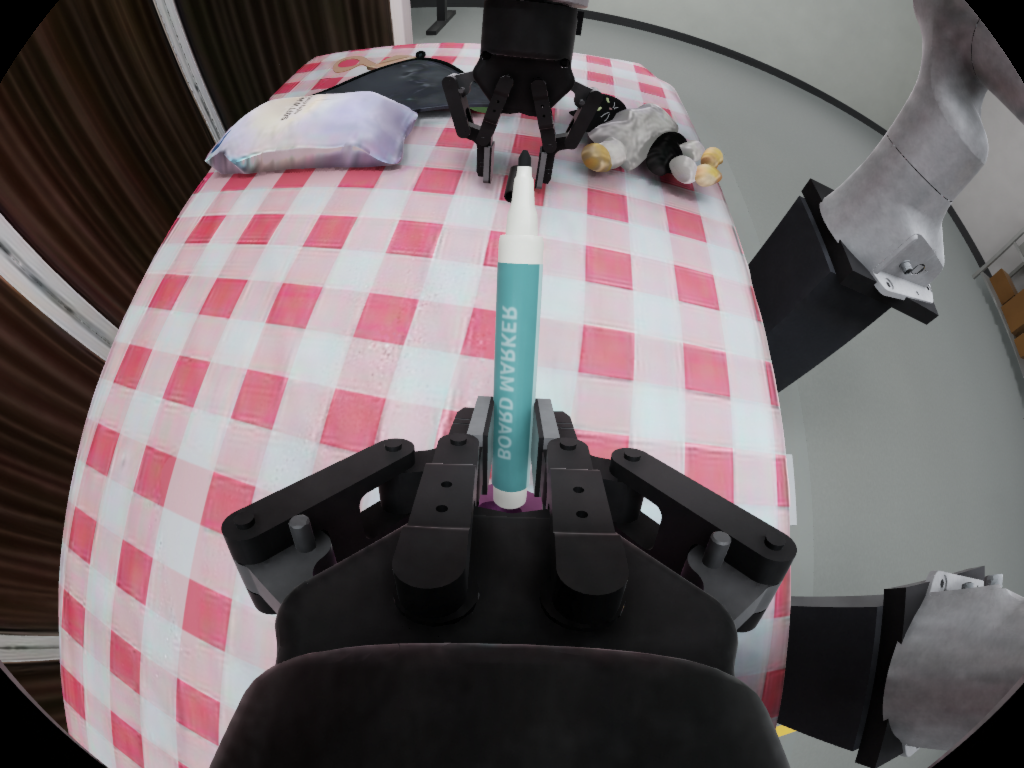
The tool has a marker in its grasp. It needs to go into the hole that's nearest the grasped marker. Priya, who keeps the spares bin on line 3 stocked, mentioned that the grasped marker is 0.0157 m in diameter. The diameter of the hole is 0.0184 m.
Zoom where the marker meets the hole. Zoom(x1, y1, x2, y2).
zoom(470, 370, 640, 540)
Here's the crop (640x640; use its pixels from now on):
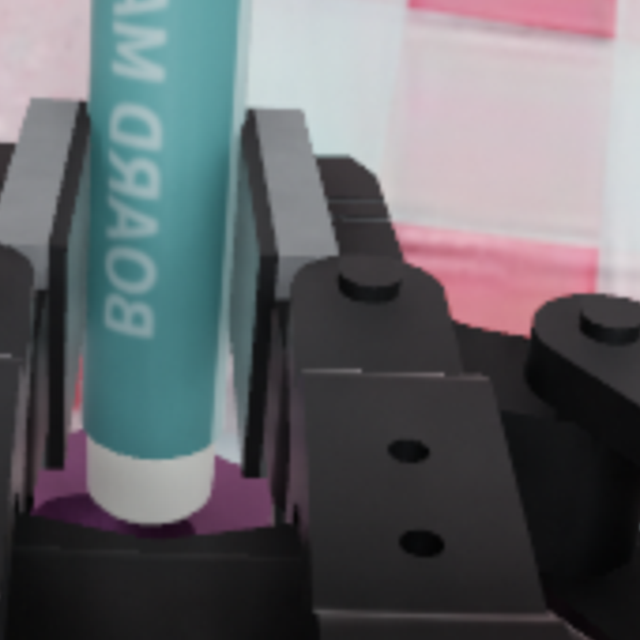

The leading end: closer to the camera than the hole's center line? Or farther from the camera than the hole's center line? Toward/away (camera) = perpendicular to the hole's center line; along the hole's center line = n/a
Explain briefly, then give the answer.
Leading end at (149, 492), hole at (114, 525)
Gap along the axis ≈ 3.4 mm
Pushed straight in, it lands at (145, 519)
Its miss has a component of 9.5 px farther from the camera
Scale that way ≈ 3.4 px/mm
Offset = 9.5 / 3.4 = 2.8 mm
Final answer: farther

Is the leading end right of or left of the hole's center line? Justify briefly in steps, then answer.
Leading end at (149, 492), hole at (114, 525)
Gap along the axis ≈ 3.4 mm
Pushed straight in, it lands at (145, 519)
Its miss has a component of 30.1 px right
Scale that way ≈ 8.91 px/mm
Offset = 30.1 / 8.91 = 3.4 mm
Final answer: right

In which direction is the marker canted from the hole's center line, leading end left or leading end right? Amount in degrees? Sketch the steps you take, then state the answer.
Leading end at (149, 492)
50 mm back along its center line: (168, 76)
If it were straight, that would be at (205, 53)
The difference has a component of 34.2 px left
At about 9.75 px/mm, that's 34.2 / 9.75 = 3.5 mm
Its back end leans asin(3.5 / 50) = 4° that way, so its leading end points right
Final answer: 4 degrees right

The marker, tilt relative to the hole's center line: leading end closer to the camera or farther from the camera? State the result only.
farther

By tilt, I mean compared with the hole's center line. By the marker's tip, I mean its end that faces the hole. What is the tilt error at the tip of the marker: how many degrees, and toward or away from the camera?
14° away from the camera
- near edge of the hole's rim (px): (109, 558)
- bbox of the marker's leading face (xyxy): [87, 457, 211, 529]
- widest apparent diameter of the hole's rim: 166 px
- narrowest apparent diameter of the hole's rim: 64 px
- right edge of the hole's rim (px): (196, 535)
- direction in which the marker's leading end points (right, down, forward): [-0.04, 0.94, 0.33]
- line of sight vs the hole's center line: 67 degrees
